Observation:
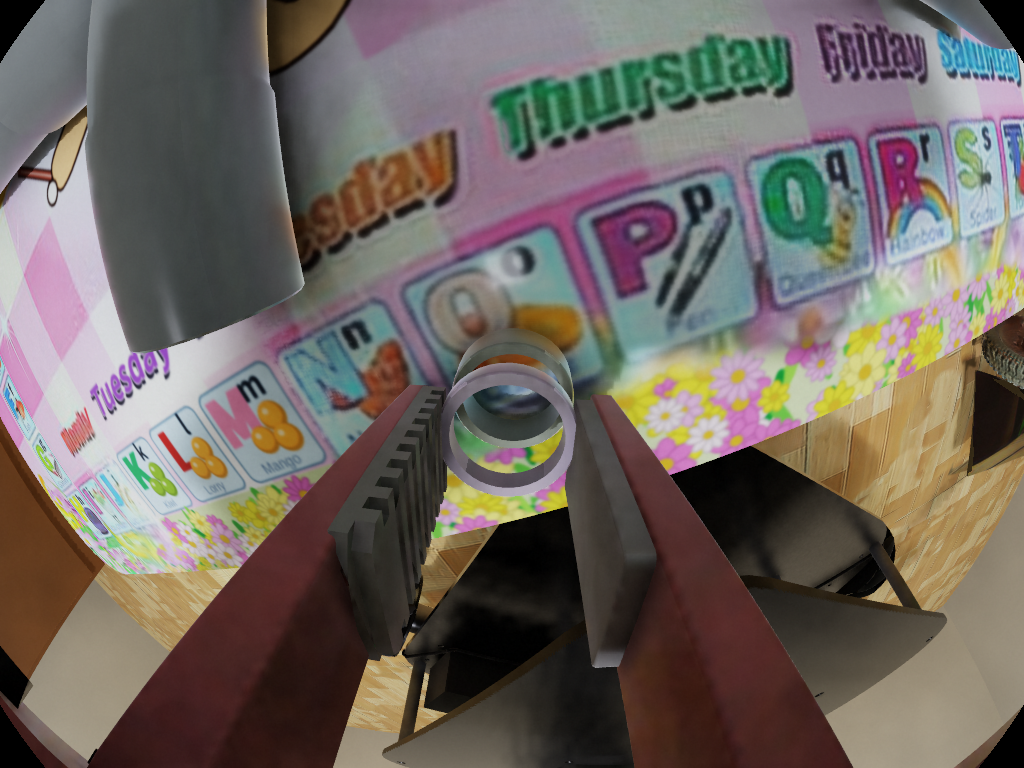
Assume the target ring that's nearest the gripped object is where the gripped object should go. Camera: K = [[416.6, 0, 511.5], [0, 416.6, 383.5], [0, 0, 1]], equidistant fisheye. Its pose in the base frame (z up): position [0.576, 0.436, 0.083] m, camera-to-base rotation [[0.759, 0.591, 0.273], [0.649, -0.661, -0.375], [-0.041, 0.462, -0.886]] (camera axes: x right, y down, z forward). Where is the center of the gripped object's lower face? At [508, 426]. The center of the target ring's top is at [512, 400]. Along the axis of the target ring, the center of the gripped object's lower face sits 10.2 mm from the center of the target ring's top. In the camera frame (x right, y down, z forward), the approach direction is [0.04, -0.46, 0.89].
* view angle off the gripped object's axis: 26°
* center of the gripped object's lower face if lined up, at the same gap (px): [510, 428]
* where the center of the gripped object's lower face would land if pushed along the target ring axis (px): [510, 398]
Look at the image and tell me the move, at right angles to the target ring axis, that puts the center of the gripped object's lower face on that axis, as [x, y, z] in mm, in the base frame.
[0.5, 0.0, 0.0]
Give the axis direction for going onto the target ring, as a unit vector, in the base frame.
[0.00, 0.00, -1.00]
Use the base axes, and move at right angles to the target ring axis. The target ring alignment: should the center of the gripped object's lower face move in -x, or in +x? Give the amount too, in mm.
0.5 mm +x
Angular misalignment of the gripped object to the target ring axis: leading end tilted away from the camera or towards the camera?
away
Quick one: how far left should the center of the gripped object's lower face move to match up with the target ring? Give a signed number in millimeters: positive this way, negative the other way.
-0.4
